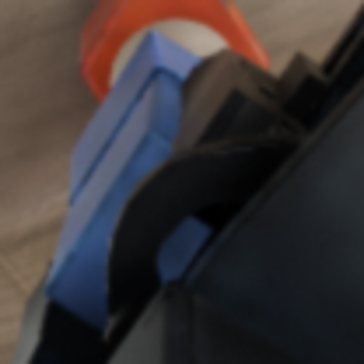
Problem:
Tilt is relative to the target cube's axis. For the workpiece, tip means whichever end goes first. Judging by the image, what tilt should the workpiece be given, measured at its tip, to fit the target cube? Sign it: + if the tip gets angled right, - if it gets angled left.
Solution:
-4°
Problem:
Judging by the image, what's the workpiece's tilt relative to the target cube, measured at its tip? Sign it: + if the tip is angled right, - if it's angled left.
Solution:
4°
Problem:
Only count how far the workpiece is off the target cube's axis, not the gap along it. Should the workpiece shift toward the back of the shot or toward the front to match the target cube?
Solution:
Toward the front
